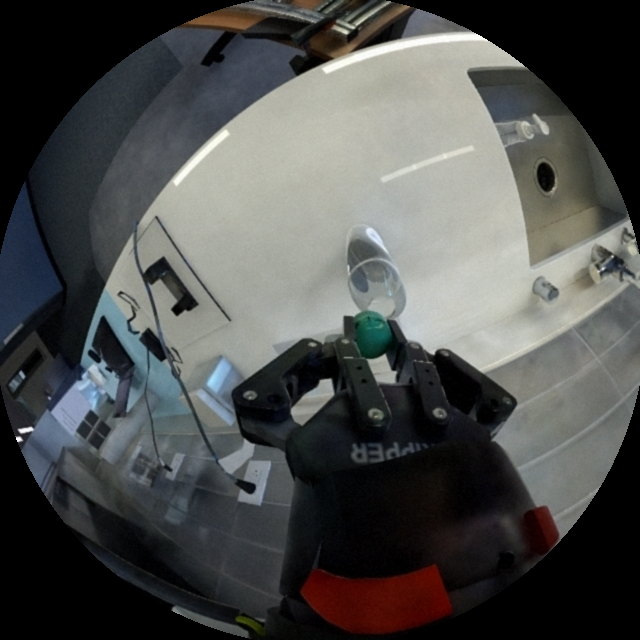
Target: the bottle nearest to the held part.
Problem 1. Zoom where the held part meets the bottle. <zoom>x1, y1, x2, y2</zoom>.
<zoom>310, 270, 420, 380</zoom>
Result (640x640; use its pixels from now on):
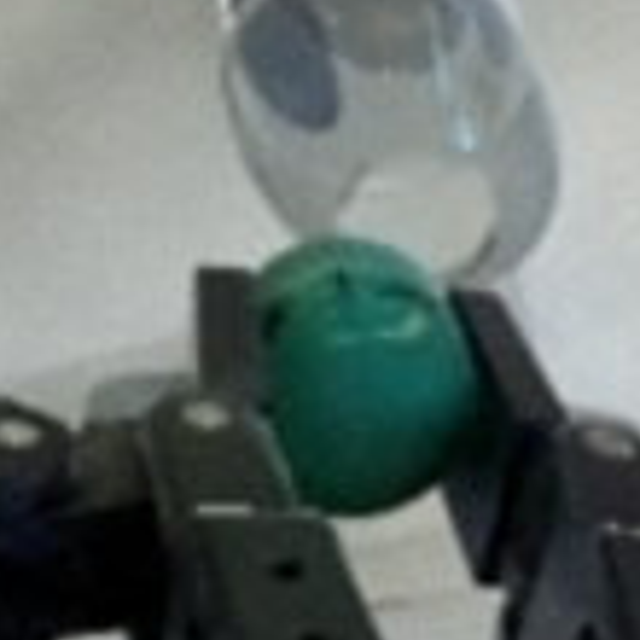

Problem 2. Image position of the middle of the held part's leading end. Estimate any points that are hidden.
(336, 343)

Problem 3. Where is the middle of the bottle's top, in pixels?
(415, 214)

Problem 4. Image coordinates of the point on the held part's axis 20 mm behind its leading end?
(360, 413)

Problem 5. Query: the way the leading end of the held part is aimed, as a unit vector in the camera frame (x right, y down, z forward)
[0.06, -0.37, 0.93]

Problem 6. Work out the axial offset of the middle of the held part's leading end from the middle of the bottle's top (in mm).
29.1 mm

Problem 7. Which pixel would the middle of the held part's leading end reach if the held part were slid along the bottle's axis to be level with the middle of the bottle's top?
(326, 226)

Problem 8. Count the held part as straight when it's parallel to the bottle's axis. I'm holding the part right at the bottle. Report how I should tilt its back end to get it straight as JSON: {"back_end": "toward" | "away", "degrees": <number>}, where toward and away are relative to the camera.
{"back_end": "away", "degrees": 11}

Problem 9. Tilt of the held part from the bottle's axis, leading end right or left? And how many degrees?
Left, 7 degrees
